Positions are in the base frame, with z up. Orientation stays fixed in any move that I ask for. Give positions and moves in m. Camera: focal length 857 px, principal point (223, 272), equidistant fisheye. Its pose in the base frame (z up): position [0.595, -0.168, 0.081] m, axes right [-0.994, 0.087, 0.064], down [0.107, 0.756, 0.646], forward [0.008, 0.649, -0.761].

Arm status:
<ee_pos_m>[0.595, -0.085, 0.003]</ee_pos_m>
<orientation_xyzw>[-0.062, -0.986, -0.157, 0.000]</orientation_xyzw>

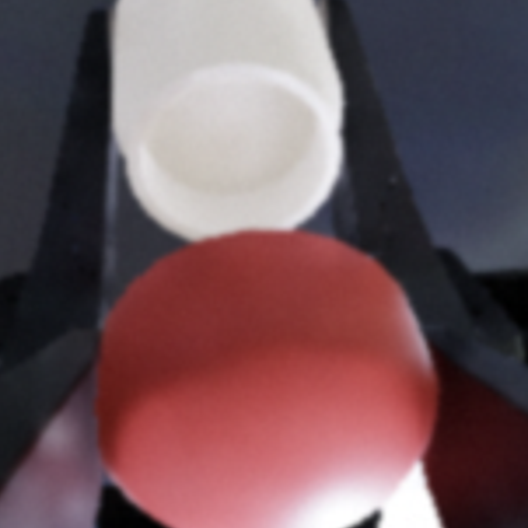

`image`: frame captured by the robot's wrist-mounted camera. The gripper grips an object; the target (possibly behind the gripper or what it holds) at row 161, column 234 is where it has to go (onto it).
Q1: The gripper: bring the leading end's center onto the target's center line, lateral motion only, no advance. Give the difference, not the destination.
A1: [0.000, -0.008, 0.000]

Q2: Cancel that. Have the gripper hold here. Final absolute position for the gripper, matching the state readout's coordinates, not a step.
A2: [0.595, -0.085, 0.003]
